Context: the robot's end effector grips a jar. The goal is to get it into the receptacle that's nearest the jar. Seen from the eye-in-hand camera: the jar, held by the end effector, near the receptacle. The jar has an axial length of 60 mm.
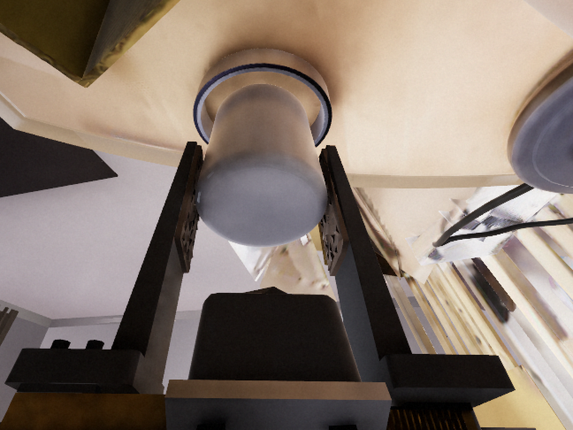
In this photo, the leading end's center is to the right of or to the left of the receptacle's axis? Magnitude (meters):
left, 0.0004 m

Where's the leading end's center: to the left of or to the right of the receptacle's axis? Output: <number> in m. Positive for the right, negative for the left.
-0.0004

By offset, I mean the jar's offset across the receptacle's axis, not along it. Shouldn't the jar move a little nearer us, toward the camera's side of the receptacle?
No

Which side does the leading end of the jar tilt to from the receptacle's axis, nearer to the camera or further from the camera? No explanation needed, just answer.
further
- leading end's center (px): x=261, y=124
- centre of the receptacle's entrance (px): x=262, y=122
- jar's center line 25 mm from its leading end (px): x=261, y=152
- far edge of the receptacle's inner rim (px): x=261, y=161
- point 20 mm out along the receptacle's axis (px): x=261, y=148
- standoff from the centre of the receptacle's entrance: 0.0073 m
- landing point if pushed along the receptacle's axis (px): x=261, y=115
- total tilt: 11°
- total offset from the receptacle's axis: 0.0060 m
